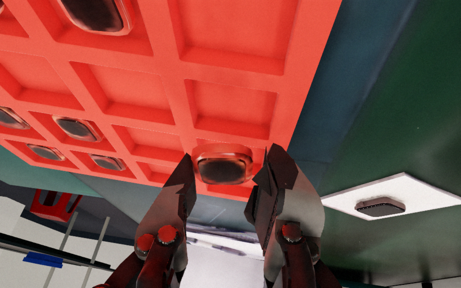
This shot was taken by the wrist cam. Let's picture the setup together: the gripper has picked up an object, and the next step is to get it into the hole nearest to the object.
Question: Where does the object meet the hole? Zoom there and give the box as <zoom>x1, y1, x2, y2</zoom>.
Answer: <zoom>140, 40, 320, 220</zoom>
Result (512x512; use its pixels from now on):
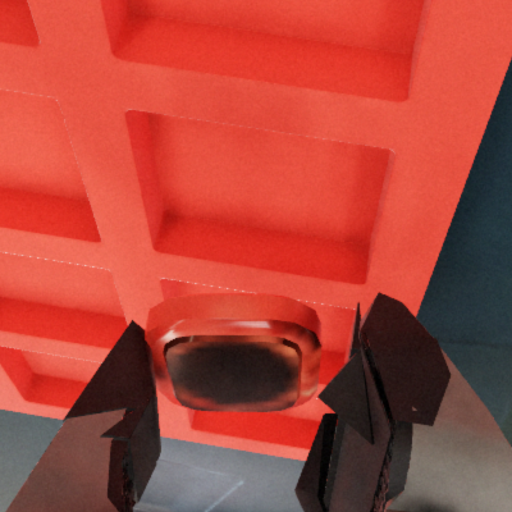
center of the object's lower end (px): (236, 335)
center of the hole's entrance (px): (258, 208)
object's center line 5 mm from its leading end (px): (235, 358)
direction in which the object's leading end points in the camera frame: [0.02, -0.86, 0.51]
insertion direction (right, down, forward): [0.16, -0.87, 0.47]
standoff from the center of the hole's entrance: 30 mm
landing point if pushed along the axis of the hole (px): (260, 210)
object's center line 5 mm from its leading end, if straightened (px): (231, 358)
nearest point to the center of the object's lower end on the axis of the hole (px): (234, 333)
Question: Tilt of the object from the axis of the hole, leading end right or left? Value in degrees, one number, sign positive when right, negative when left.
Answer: -8
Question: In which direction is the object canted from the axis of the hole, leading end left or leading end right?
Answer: left
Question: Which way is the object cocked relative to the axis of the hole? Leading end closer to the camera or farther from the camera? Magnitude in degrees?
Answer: farther, 3°
